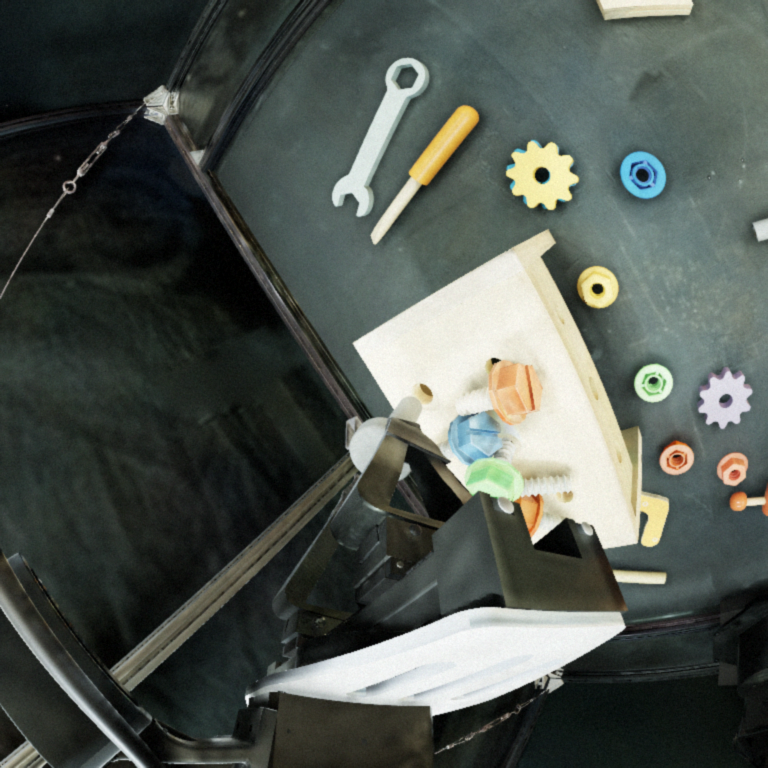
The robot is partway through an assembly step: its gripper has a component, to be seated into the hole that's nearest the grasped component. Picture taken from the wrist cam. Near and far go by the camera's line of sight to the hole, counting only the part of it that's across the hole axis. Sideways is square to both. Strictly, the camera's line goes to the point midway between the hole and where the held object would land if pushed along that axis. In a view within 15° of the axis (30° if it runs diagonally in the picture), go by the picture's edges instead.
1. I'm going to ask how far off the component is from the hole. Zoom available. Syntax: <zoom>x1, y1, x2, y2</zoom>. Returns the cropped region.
<zoom>370, 330, 470, 430</zoom>
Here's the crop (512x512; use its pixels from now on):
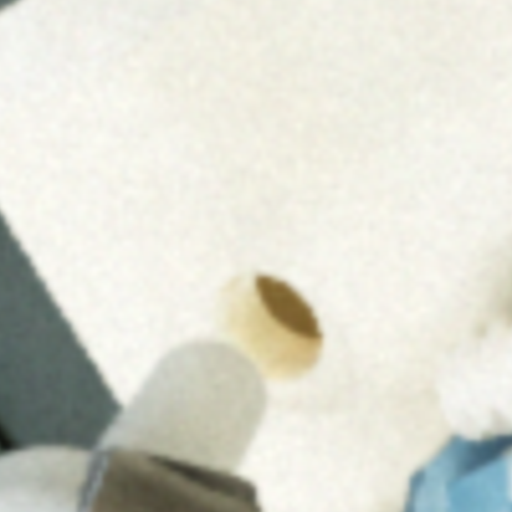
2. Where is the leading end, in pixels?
(210, 392)
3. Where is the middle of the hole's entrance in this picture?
(266, 328)
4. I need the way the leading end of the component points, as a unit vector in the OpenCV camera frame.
[0.33, -0.38, 0.86]
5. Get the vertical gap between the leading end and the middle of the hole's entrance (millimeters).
20.2 mm
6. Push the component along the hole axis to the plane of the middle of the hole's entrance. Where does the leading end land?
(287, 313)
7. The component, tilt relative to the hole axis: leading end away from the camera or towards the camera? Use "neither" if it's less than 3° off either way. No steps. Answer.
away
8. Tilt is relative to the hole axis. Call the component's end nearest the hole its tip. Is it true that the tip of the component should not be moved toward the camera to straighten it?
No
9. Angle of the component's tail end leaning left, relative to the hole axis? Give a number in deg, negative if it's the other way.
-6
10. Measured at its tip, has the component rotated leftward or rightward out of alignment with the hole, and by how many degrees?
Leftward, 6°
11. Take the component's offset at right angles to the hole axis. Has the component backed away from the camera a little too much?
No
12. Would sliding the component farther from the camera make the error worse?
No
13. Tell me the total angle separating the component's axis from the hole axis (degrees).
14°
